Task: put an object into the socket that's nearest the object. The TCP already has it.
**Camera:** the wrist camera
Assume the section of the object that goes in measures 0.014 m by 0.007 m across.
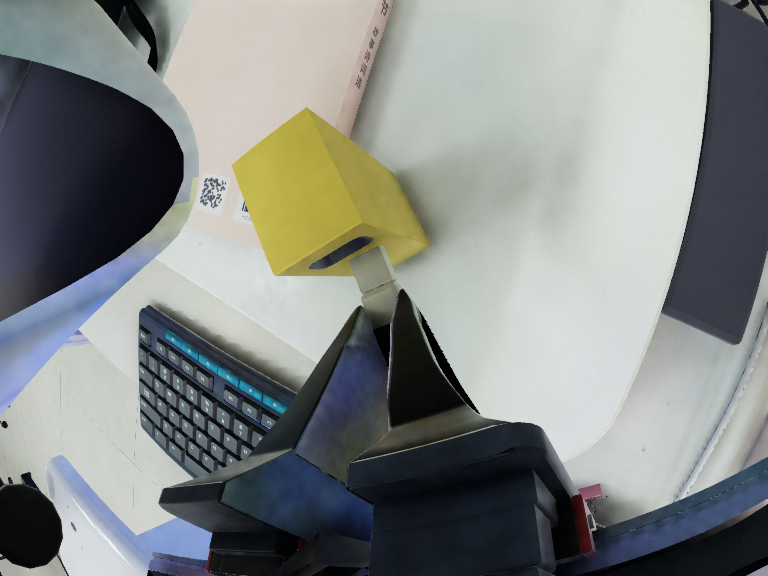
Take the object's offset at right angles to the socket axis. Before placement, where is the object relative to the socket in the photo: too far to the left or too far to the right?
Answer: It's too far to the right.
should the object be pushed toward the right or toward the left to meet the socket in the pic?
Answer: toward the left
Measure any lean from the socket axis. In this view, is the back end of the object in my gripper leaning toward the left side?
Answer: Yes
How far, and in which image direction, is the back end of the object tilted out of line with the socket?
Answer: 4° to the left
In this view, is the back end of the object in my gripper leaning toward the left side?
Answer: Yes
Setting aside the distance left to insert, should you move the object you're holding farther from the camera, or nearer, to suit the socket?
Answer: Nearer
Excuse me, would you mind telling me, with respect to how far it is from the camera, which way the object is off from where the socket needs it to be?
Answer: Too far from the camera
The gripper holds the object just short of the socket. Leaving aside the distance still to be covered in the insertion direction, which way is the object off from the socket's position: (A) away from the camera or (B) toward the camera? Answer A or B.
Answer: A
